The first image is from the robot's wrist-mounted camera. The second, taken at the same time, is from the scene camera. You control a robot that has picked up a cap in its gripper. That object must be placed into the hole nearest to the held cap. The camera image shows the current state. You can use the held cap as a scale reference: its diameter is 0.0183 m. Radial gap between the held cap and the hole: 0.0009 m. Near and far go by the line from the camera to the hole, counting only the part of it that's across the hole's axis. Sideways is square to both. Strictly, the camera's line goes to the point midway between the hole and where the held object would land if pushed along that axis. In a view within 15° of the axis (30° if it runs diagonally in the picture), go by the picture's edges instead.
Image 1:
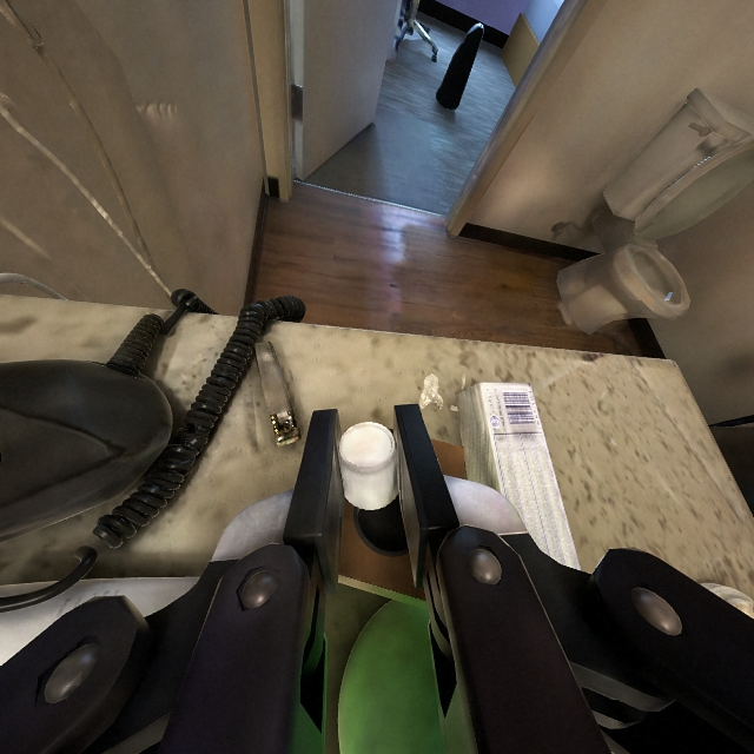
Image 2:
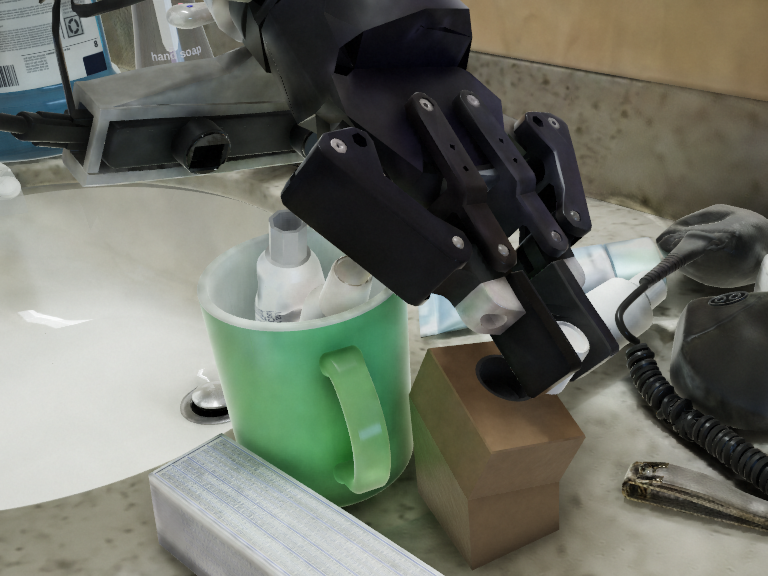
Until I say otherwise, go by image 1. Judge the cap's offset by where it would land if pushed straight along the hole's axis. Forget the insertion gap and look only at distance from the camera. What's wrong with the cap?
Too far from the camera.
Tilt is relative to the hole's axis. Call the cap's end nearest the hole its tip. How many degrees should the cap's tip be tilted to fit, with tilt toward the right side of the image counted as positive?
-8°
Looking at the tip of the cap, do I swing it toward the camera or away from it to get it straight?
Away
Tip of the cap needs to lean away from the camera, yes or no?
Yes
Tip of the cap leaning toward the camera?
Yes
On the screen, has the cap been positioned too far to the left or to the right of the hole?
It has been positioned too far to the left.
